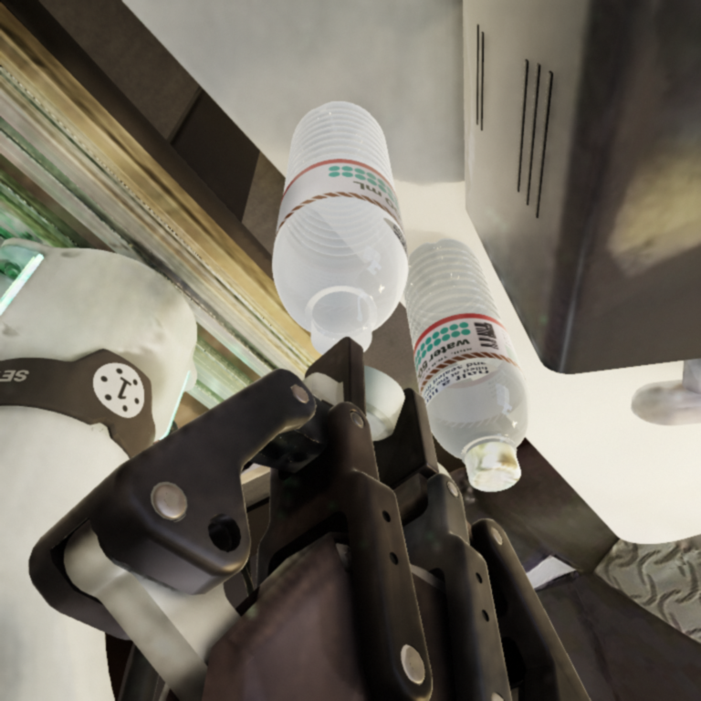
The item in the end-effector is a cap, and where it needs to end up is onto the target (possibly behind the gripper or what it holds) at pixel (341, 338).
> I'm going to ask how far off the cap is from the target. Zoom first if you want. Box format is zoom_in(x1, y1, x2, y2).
zoom_in(300, 270, 510, 480)
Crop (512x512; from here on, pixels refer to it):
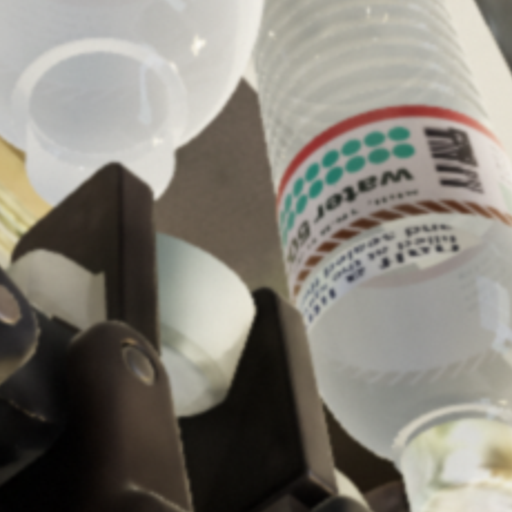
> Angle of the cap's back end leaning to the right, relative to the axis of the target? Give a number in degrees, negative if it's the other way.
-22
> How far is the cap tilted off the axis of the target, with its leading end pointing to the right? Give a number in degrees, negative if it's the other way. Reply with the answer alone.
22
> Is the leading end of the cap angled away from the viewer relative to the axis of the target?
no
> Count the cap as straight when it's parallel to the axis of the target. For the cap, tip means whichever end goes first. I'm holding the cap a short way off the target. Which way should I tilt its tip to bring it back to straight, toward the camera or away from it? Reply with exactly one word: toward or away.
away
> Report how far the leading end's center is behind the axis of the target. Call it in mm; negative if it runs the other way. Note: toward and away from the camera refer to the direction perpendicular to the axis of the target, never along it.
-2.6
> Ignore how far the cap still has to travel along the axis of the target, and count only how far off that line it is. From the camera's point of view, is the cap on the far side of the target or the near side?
The near side
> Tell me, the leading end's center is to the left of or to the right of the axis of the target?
right
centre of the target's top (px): [100, 165]
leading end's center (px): [163, 286]
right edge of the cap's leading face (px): [255, 314]
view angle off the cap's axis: 61°
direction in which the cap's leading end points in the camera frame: [0.35, -0.77, 0.53]
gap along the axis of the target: 29.2 mm
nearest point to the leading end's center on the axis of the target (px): [102, 300]
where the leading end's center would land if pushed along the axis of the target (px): [154, 151]
